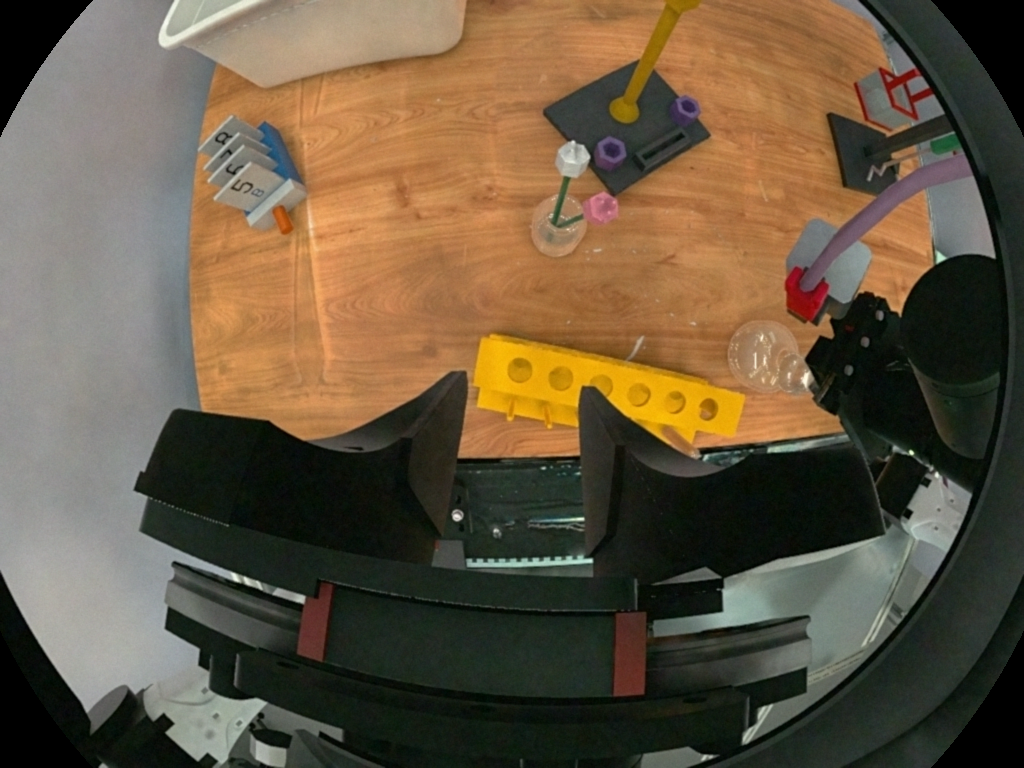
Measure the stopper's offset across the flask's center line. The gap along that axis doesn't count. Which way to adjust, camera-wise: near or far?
Far.
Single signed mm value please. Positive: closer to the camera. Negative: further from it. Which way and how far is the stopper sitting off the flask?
3
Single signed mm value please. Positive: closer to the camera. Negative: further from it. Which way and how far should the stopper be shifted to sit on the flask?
-3
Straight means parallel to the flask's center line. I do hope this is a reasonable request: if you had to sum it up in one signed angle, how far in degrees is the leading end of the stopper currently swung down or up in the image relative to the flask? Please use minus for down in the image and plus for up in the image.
+3.2°
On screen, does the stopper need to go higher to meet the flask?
Yes
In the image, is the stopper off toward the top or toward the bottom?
Bottom
